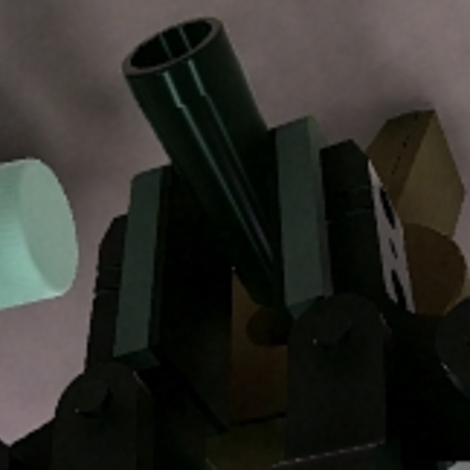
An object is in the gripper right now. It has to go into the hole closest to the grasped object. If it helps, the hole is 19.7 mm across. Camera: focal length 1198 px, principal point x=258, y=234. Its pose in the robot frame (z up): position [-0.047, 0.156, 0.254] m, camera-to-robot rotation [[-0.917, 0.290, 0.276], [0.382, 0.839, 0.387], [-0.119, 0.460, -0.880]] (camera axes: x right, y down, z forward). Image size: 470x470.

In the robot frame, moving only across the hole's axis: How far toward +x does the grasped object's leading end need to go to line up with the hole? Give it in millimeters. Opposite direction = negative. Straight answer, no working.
4.4
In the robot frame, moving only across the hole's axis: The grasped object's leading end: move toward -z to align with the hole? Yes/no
Yes
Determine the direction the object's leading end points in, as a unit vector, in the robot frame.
[0.01, 0.99, -0.11]
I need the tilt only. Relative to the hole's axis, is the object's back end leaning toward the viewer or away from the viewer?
Toward
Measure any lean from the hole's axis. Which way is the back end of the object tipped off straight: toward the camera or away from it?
The back end is tipped toward the camera.
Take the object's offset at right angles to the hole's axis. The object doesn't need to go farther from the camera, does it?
Yes, it does.
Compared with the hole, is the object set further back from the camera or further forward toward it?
Further forward
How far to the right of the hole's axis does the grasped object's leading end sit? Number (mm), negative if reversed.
0.4
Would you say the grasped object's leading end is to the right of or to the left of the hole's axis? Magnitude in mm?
0.4 mm right
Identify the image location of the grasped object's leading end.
x=286, y=281
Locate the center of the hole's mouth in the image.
x=298, y=312
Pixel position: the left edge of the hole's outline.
x=245, y=335
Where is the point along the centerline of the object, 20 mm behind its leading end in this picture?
x=236, y=179
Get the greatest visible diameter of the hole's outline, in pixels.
114
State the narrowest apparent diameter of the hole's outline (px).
52
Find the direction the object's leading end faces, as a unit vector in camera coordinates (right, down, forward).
[0.39, 0.79, 0.48]
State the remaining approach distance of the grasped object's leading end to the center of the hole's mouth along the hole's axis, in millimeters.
12.7 mm
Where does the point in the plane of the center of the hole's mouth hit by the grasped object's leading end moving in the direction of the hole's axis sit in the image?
x=315, y=346
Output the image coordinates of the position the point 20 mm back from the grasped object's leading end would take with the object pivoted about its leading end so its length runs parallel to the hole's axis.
x=237, y=173
